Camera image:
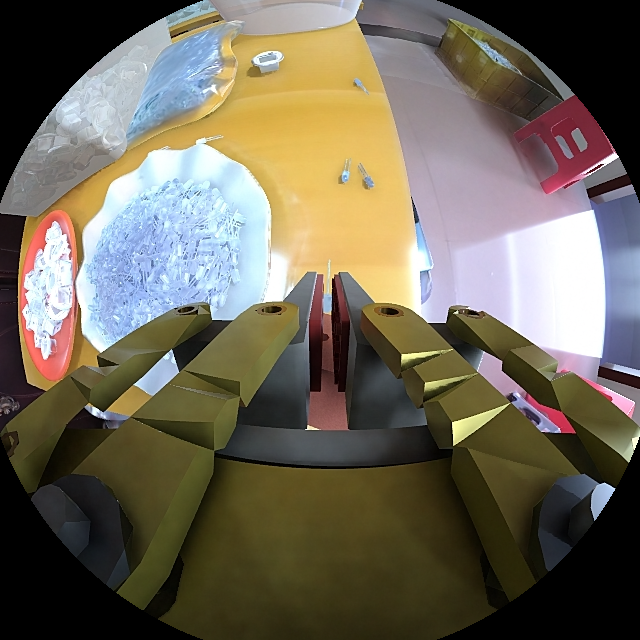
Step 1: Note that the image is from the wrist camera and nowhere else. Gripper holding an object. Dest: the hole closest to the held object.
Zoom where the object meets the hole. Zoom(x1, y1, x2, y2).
zoom(250, 230, 380, 360)
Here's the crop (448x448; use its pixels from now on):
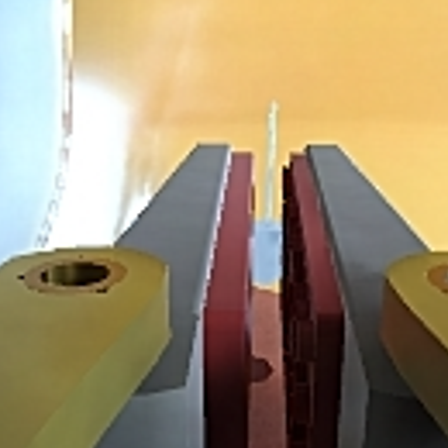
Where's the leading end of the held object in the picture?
(264, 284)
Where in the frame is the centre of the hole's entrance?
(245, 368)
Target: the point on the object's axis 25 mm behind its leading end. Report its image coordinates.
(272, 102)
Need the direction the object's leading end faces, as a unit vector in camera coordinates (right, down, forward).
[-0.03, 0.92, 0.39]
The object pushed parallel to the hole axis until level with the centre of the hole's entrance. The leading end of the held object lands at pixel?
(259, 354)
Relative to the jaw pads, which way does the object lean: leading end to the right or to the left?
left
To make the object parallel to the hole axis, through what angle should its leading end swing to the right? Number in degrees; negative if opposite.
-1
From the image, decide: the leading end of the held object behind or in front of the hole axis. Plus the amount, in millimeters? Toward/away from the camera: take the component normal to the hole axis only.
behind, 4.1 mm
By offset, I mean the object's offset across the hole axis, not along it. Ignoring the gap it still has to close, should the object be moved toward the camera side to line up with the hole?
Yes
